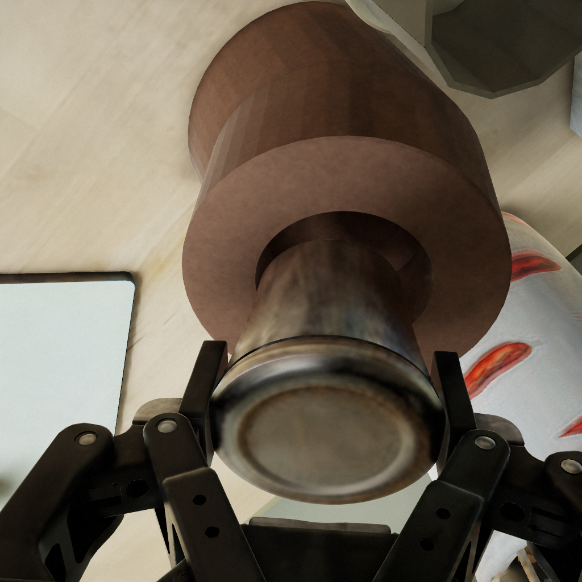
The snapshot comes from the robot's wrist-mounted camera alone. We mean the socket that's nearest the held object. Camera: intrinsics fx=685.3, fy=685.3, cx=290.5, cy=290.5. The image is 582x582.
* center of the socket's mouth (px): (343, 284)
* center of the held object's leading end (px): (330, 296)
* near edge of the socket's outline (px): (346, 210)
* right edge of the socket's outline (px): (433, 287)
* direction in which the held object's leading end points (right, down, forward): [0.07, -0.64, 0.77]
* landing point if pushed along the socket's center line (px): (331, 276)
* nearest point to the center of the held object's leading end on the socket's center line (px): (343, 304)

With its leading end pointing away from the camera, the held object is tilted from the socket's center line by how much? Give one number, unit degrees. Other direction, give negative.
1

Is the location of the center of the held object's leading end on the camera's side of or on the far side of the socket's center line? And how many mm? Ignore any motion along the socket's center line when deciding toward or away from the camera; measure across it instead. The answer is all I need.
3.6 mm to the camera's side

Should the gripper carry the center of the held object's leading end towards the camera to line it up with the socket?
no

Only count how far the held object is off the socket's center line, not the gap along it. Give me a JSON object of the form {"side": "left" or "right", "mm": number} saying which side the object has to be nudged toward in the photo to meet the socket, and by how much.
{"side": "right", "mm": 4.4}

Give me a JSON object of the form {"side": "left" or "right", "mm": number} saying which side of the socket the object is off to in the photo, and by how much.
{"side": "left", "mm": 4.4}
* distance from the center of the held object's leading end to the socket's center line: 5.6 mm
